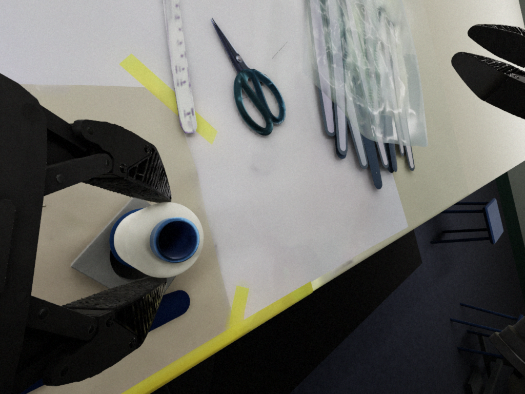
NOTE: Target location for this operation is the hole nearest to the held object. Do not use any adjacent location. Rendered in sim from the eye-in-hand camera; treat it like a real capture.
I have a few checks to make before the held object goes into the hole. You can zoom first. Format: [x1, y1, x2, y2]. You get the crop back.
[90, 140, 230, 280]
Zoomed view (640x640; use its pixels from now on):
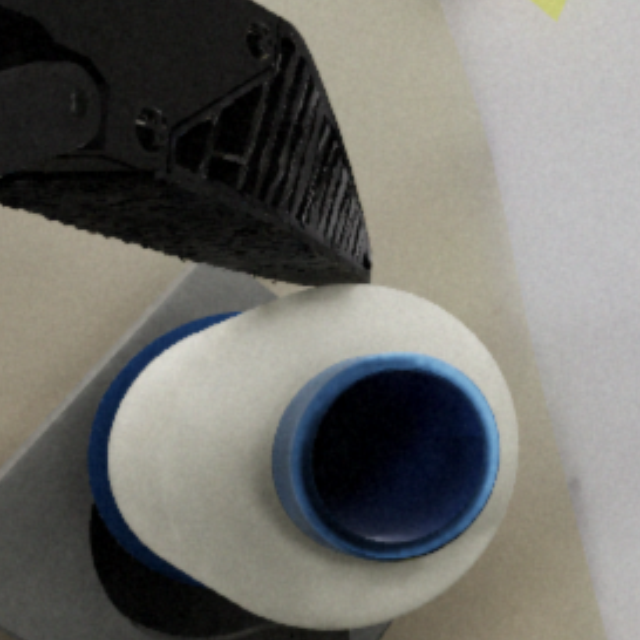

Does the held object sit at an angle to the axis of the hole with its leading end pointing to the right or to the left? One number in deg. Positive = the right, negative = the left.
1

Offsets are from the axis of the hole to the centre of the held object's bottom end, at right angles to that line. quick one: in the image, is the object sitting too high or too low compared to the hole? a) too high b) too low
a

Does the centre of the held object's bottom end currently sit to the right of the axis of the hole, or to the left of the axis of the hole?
Left

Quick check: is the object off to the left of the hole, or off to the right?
It's off to the left.

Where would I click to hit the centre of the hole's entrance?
(245, 515)

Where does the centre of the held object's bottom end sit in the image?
(243, 448)

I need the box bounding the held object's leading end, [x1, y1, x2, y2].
[88, 313, 381, 587]

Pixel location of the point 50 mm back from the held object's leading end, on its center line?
(297, 449)

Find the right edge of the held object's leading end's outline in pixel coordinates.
(381, 447)

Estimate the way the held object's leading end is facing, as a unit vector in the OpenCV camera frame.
[-0.56, 0.12, 0.82]

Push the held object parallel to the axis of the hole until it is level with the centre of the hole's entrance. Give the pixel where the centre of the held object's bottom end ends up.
(237, 447)
